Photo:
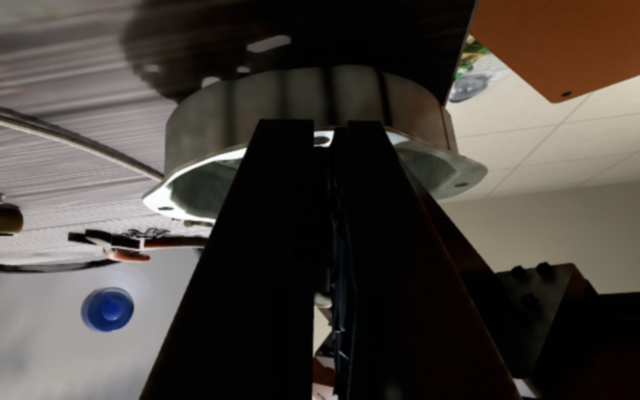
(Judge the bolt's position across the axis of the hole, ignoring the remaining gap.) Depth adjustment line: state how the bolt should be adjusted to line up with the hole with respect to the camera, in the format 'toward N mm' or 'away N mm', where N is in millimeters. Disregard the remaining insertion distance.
away 3.3 mm
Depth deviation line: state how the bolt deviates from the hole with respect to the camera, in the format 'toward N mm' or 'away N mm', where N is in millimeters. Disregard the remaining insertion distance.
toward 3.3 mm
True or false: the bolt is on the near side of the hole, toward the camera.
True
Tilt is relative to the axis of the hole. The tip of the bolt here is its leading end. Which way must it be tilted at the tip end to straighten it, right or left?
left
